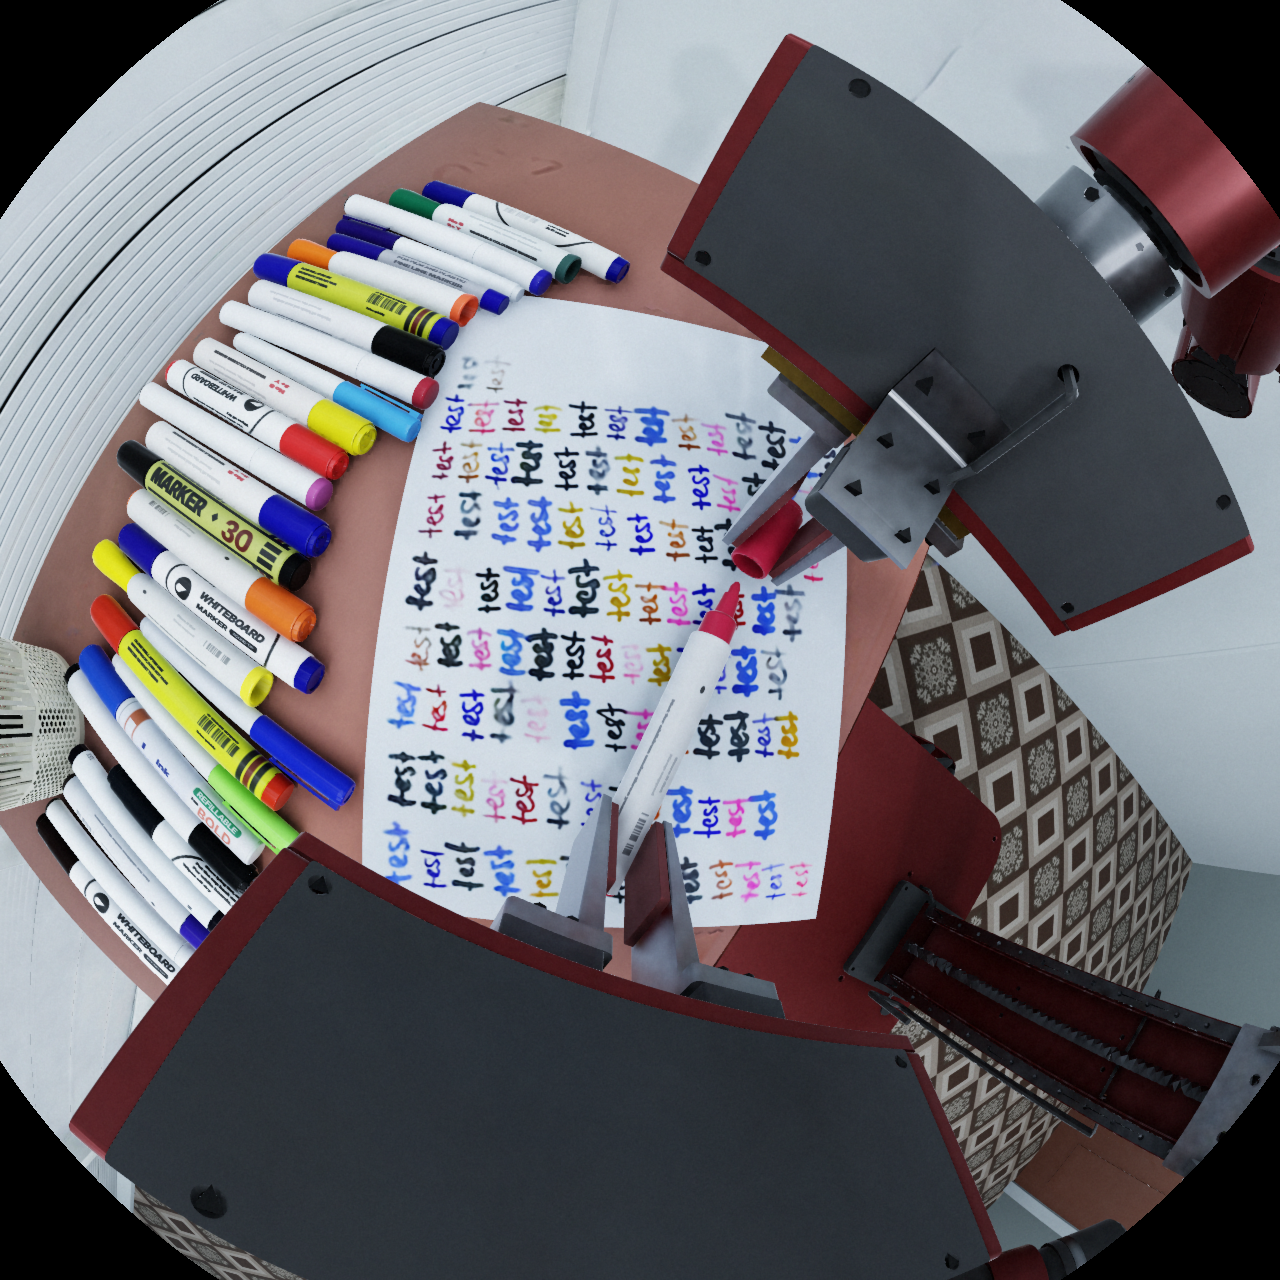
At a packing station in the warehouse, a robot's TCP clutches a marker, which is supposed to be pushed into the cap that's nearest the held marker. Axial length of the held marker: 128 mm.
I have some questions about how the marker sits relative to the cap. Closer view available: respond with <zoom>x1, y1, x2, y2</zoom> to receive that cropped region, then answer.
<zoom>650, 540, 770, 660</zoom>
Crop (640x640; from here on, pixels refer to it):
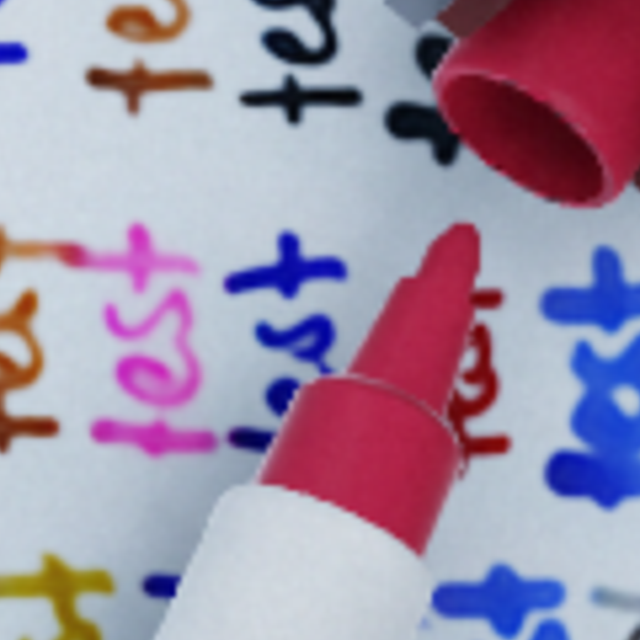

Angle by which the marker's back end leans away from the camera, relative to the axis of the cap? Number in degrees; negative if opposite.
-1.0

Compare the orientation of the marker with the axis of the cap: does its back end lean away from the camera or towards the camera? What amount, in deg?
1.0° towards

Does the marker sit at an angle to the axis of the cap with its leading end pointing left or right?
Left

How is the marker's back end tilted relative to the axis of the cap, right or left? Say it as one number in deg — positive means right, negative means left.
10.5

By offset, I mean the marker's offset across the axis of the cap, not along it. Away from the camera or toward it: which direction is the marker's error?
Away from the camera.

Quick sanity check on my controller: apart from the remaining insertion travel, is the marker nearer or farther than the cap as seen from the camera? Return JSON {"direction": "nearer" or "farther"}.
{"direction": "farther"}
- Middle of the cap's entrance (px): [523, 139]
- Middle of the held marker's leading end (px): [470, 220]
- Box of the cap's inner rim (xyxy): [442, 74, 604, 201]
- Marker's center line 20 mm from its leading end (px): [367, 455]
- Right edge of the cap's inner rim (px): [601, 194]
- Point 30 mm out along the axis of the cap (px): [297, 459]
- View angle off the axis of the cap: 65.4°
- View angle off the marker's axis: 66.8°
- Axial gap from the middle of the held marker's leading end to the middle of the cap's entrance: 5.7 mm
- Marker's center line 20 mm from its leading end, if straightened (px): [322, 430]
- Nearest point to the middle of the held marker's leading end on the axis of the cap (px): [482, 197]
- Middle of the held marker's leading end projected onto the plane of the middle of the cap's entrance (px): [510, 163]
